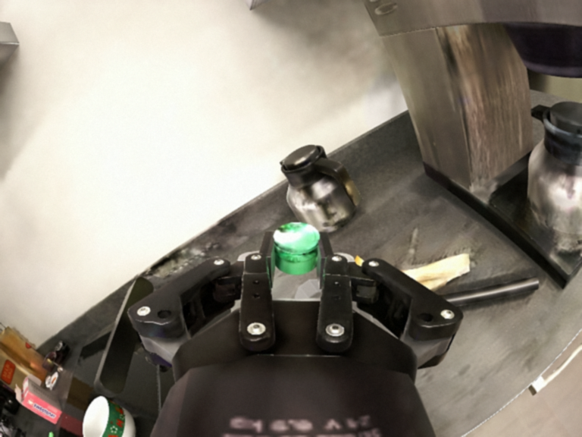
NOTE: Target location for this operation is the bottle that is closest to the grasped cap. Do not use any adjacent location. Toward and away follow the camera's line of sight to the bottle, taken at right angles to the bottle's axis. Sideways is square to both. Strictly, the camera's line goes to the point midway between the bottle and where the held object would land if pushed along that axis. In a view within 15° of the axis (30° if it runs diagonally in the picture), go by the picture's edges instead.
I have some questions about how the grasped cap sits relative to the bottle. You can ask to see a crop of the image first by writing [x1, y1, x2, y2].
[240, 210, 360, 330]
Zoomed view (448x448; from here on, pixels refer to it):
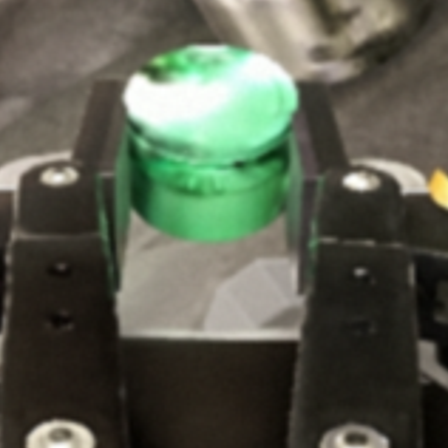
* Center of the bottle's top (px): [260, 307]
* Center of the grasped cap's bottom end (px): [209, 181]
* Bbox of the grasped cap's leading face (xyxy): [125, 127, 293, 243]
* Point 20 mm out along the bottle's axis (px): [213, 246]
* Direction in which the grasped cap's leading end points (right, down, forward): [0.01, 0.82, 0.57]
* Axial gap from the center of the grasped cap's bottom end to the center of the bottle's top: 0.0278 m
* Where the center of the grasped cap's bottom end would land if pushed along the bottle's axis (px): [273, 270]
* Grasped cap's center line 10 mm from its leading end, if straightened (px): [183, 145]
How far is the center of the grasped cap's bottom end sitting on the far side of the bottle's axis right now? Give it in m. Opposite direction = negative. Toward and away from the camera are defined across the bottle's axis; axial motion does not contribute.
0.0061
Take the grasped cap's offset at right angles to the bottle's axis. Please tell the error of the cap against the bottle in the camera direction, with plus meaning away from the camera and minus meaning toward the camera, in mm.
+6.1 mm
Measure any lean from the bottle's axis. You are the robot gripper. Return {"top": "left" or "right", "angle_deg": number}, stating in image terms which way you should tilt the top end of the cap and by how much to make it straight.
{"top": "left", "angle_deg": 25}
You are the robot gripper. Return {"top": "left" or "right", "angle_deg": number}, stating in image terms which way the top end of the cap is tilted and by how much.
{"top": "right", "angle_deg": 25}
